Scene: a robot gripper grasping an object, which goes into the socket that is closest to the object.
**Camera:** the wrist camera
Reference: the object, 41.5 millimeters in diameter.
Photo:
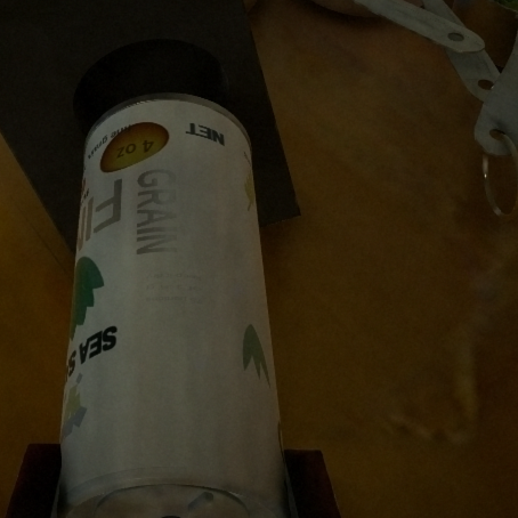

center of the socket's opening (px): (151, 101)
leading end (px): (167, 154)
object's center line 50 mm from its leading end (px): (169, 328)
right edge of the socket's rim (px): (228, 83)
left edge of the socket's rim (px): (75, 119)
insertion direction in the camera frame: [-0.14, -0.65, 0.75]
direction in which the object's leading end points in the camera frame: [0.03, -0.65, 0.76]
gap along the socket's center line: 21.6 mm
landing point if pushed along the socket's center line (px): (153, 96)
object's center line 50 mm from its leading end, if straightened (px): (209, 326)

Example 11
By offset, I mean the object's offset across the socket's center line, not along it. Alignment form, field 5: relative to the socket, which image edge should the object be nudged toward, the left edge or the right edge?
Left edge

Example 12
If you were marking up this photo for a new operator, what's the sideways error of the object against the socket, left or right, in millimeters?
Right, 0.7 mm

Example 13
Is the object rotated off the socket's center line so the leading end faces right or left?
right

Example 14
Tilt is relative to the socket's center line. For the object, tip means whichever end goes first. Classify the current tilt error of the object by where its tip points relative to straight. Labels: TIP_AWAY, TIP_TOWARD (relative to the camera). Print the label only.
TIP_AWAY

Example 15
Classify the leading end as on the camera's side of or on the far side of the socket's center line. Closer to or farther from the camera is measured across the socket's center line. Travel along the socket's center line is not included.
camera's side

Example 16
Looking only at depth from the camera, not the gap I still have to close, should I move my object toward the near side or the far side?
Toward the far side.
